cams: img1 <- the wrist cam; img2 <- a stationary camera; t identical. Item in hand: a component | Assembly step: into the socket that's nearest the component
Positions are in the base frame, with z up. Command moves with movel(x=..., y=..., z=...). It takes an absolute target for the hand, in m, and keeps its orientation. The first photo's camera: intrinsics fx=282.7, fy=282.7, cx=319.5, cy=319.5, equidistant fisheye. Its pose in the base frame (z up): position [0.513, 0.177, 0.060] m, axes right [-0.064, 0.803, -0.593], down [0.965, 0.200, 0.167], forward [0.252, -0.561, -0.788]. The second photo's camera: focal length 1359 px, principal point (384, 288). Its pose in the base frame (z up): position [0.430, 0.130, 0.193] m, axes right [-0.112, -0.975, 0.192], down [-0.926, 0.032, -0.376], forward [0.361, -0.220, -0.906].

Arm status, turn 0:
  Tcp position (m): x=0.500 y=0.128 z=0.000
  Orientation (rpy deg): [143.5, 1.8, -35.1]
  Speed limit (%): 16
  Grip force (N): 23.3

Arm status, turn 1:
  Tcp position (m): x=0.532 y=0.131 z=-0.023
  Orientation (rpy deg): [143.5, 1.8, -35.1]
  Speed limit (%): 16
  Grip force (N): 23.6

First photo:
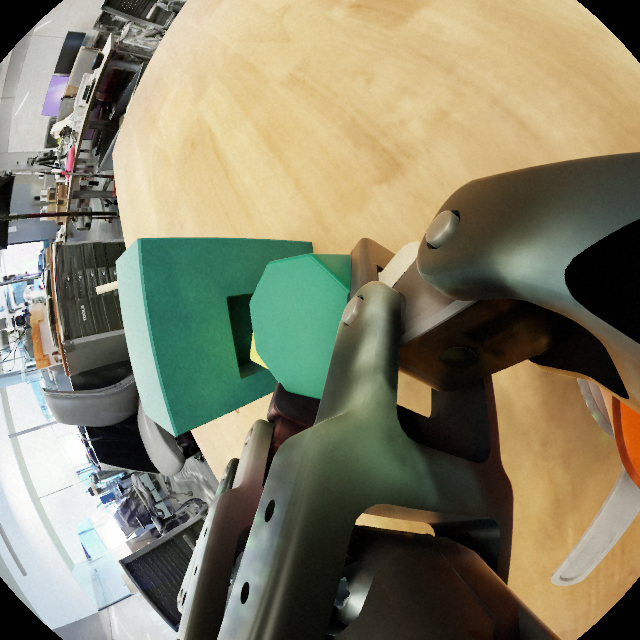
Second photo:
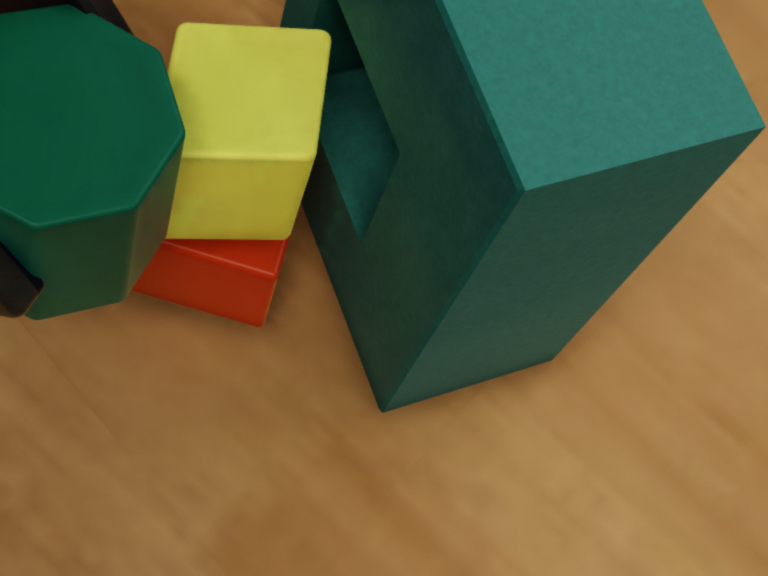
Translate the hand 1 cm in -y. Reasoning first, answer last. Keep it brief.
Now at x=0.532 y=0.131 z=-0.023
Move by x=0.000 y=-0.010 z=0.000
x: 0.532 + 0.000 = 0.532
y: 0.131 - 0.010 = 0.121
z: -0.023 + 0.000 = -0.023
Answer: movel(x=0.532, y=0.121, z=-0.023)
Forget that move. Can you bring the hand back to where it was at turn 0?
movel(x=0.500, y=0.128, z=0.000)
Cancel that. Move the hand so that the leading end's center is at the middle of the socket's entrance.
movel(x=0.549, y=0.095, z=-0.042)
